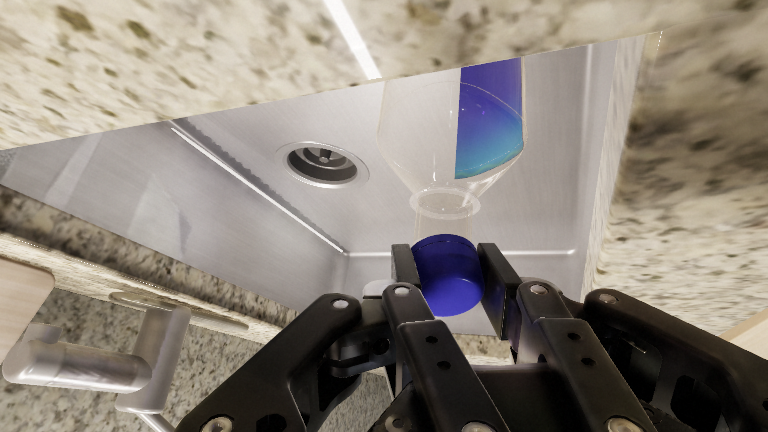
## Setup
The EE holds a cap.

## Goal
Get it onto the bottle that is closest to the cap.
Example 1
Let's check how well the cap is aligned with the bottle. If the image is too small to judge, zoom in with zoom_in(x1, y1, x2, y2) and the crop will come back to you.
zoom_in(380, 200, 500, 320)
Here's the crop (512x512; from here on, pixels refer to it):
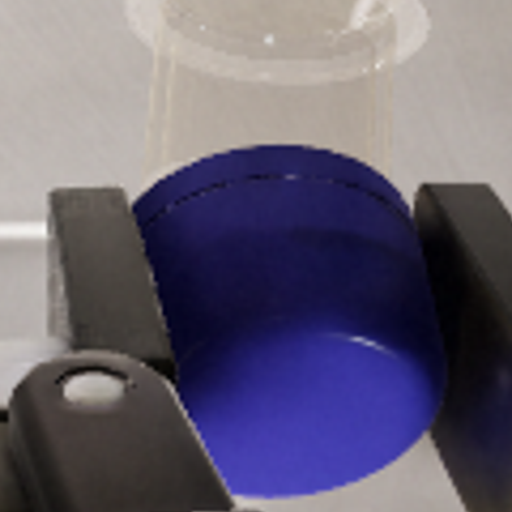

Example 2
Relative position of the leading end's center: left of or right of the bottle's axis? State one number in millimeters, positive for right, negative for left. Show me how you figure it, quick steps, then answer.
Leading end at [259, 252], bottle at [263, 202]
Gap along the axis ≈ 7.8 mm
Pushed straight on, it lands at [264, 177]
Its miss has a component of 0.1 px right
Scale that way ≈ 10.06 px/mm
Offset = 0.1 / 10.06 = 0.0 mm
Answer: 0.0

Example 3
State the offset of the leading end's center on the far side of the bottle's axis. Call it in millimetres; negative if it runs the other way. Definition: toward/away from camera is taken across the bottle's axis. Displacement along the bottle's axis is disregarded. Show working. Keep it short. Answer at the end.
Leading end at [259, 252], bottle at [263, 202]
Gap along the axis ≈ 7.8 mm
Pushed straight on, it lands at [264, 177]
Its miss has a component of 24.9 px closer to the camera
Scale that way ≈ 3.53 px/mm
Offset = 24.9 / 3.53 = 7.1 mm
Answer: -7.1

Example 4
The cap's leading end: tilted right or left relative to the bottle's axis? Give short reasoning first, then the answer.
Leading end at [259, 252]
10 mm back along its center line: [274, 333]
If it were straight, that would be at [252, 353]
The difference has a component of 20.4 px right
At about 10.81 px/mm, that's 20.4 / 10.81 = 1.9 mm
Its back end leans asin(1.9 / 10) = 11° that way, so its leading end points left
Answer: Left

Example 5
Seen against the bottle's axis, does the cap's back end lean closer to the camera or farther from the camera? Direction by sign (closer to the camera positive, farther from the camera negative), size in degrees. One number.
+23

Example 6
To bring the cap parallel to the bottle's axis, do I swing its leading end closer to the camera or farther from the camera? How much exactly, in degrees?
Closer, 23°
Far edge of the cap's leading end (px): [264, 349]
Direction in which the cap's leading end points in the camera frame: [-0.04, -0.67, 0.74]
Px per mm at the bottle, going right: 9.9
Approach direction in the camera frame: [0.12, -0.91, 0.40]
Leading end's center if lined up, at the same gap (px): [258, 275]
